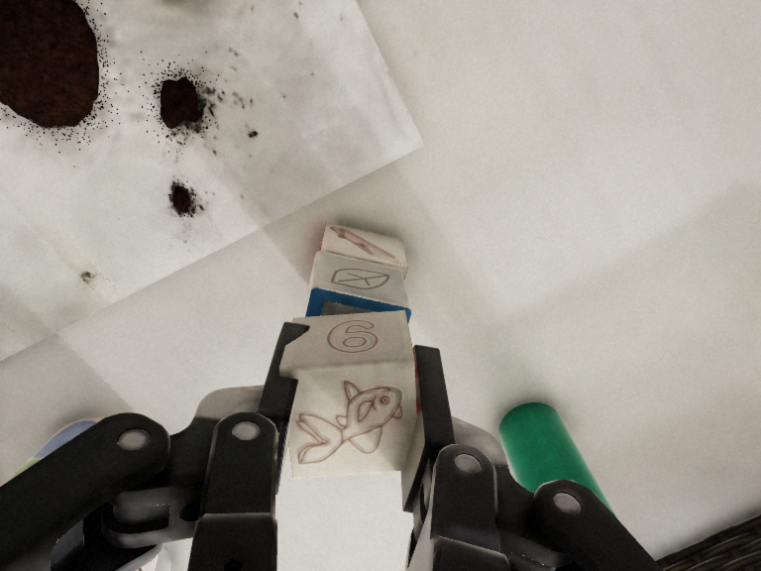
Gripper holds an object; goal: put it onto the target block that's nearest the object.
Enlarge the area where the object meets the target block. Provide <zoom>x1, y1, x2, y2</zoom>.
<zoom>260, 260, 500, 500</zoom>
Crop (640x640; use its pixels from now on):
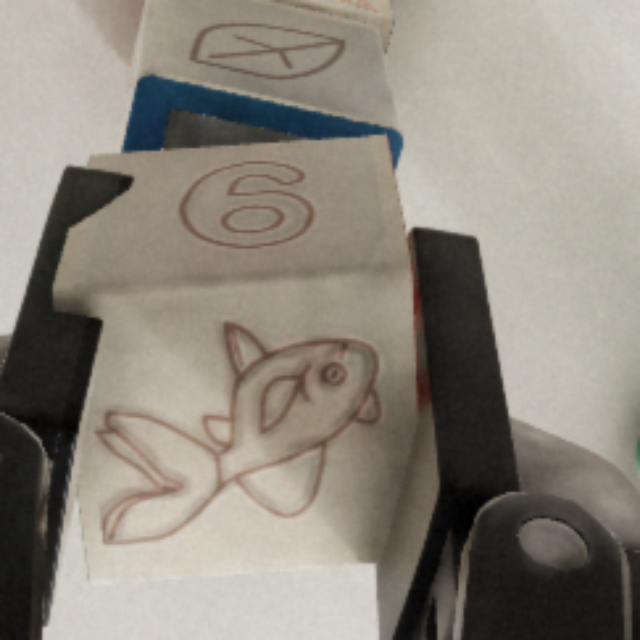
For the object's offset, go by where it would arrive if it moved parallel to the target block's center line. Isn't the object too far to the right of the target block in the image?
Yes
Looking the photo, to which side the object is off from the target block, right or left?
Right
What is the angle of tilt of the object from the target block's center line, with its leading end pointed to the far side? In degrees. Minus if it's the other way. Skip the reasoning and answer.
5.3
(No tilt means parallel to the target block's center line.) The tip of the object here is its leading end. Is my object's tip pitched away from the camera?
Yes.
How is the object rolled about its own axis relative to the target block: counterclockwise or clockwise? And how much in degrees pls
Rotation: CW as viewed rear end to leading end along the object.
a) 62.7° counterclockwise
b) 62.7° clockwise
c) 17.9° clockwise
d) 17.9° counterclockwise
d
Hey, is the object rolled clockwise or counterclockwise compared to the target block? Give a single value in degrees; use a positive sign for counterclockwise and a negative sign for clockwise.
17.9
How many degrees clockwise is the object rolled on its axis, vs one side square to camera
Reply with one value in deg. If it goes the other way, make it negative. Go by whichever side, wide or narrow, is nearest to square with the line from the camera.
-5.3
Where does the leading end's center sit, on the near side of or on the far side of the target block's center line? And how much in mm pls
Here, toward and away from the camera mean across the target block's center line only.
far side, 0.3 mm
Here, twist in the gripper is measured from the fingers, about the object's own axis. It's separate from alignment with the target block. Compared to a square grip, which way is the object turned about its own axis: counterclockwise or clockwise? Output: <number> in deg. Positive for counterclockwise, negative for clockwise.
14.5
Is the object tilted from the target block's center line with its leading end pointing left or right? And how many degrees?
right, 0.4°
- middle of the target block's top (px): [243, 220]
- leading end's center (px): [249, 272]
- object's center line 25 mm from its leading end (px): [247, 403]
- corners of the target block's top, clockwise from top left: [137, 73], [410, 133], [339, 353], [84, 302]
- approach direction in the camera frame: [-0.04, -0.42, 0.91]
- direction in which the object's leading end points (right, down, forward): [-0.04, -0.33, 0.94]
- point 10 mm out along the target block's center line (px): [242, 269]
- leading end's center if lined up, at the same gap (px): [242, 270]
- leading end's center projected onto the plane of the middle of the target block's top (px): [250, 222]
